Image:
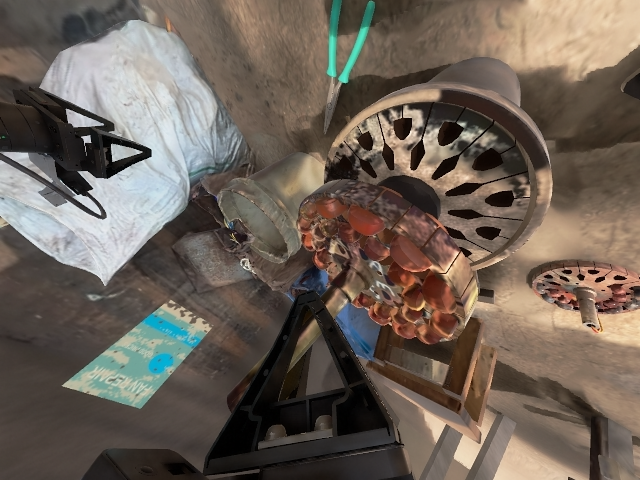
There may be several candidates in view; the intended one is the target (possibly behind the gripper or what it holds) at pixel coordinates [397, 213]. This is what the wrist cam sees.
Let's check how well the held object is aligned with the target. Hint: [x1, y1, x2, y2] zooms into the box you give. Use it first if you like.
[210, 160, 530, 480]
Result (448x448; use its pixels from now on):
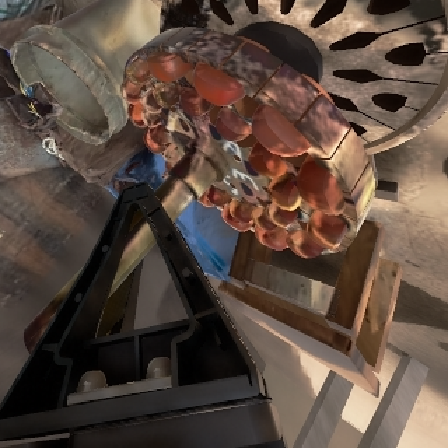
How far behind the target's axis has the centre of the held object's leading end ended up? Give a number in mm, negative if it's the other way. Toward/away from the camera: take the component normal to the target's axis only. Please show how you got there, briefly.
Leading end at [233, 129], target at [262, 74]
Gap along the axis ≈ 39.4 mm
Pushed straight on, it lands at [258, 87]
Its miss has a component of 13.7 px away from the viewer
Scale that way ≈ 1.27 px/mm
Offset = 13.7 / 1.27 = 10.8 mm
So: 10.8
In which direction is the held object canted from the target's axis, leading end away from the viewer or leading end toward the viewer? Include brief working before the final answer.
If it were straight, the held object would be seen about 52° from end-on
It's seen about 60° from end-on
Its rear end leans 60 - 52 = 8° away from the viewer, so its leading end points toward the viewer
So: toward
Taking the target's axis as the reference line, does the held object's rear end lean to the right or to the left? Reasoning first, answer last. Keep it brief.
Leading end at [233, 129]
50 mm back along its center line: [174, 194]
If it were straight, that would be at [189, 201]
The difference has a component of 17.1 px to the left
At about 2.16 px/mm, that's 17.1 / 2.16 = 7.9 mm
Its rear end leans asin(7.9 / 50) = 9° that way, so its leading end points to the right
So: left
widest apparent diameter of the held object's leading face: 253 px
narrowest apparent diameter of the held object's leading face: 132 px
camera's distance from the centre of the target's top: 17.7 cm
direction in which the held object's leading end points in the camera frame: [0.69, -0.62, 0.36]
